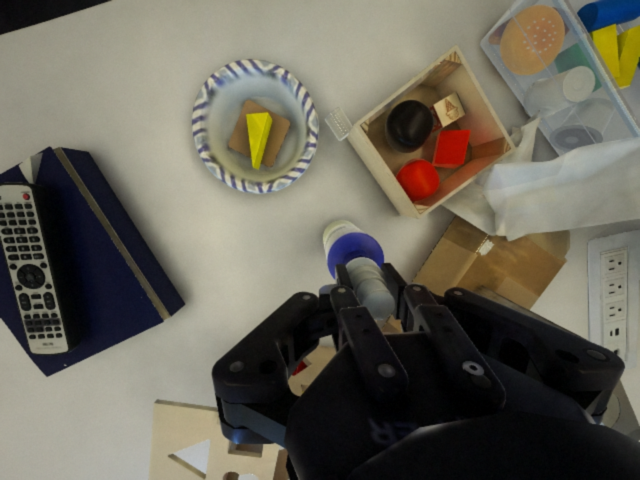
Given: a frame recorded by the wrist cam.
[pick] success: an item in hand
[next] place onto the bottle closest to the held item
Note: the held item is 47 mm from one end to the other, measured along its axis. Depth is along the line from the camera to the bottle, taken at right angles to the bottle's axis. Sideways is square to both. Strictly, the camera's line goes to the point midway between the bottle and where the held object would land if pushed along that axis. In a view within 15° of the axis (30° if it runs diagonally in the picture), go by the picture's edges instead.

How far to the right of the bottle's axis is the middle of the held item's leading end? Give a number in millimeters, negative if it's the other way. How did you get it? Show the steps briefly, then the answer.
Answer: Leading end at [361, 275], bottle at [359, 266]
Gap along the axis ≈ 21.9 mm
Pushed straight on, it lands at [356, 266]
Its miss has a component of 2.9 px to the left
Scale that way ≈ 1.24 px/mm
Offset = 2.9 / 1.24 = 2.3 mm
So: -2.3
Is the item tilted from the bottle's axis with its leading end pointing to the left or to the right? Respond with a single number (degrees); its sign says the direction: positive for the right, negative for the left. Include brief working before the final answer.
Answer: Leading end at [361, 275]
30 mm back along its center line: [370, 291]
If it were straight, that would be at [370, 292]
The difference has a component of 0.2 px to the right
At about 1.68 px/mm, that's 0.2 / 1.68 = 0.1 mm
Its tail end leans asin(0.1 / 30) = 0° that way
So: 0
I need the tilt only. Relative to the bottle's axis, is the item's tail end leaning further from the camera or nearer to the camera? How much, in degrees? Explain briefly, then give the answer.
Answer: If it were straight, the item would be seen about 22° from end-on
It's seen about 21° from end-on
Its tail end leans 22 - 21 = 1° nearer to the camera, so its leading end points further from the camera
So: 1 degree nearer
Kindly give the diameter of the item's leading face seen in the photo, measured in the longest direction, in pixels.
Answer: 38
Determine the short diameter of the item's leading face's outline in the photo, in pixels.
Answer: 36
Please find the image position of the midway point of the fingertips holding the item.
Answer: [361, 275]
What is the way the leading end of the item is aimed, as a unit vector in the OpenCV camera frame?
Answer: [-0.02, -0.18, 0.98]
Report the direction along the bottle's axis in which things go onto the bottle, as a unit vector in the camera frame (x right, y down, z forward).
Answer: [-0.02, -0.18, 0.98]
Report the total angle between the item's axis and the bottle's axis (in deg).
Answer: 0
